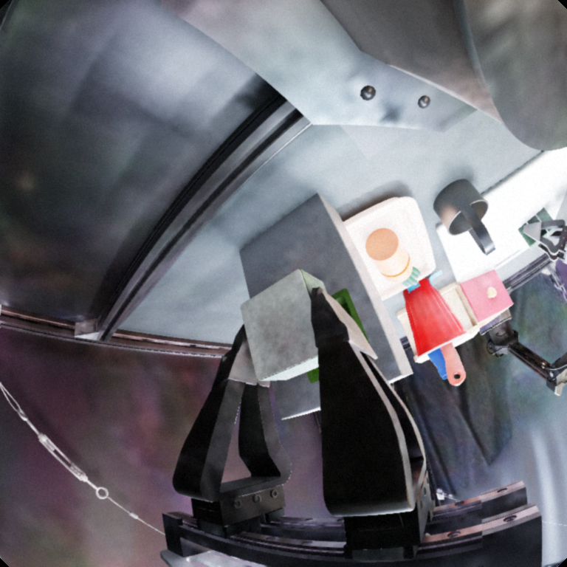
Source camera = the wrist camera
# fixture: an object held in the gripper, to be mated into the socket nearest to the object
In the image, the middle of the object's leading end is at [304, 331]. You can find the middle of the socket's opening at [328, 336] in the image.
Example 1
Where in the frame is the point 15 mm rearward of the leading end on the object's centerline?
[286, 327]
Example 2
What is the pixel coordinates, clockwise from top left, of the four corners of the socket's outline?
[295, 321], [343, 295], [366, 353], [313, 376]
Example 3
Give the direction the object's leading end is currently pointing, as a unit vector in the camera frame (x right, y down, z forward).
[0.59, 0.26, 0.77]
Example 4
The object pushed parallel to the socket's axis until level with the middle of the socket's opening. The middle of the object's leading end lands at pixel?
[338, 338]
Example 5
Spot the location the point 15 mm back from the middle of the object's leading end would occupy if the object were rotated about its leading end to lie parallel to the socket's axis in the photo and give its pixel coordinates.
[286, 327]
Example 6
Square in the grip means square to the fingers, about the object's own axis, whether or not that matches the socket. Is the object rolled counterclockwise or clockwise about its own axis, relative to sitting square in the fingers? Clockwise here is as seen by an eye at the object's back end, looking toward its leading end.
Counterclockwise
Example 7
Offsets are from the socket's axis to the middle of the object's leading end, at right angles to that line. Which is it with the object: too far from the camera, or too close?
Too close to the camera, 7 mm.
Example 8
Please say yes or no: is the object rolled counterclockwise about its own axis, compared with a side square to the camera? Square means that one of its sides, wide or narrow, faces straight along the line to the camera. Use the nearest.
Yes
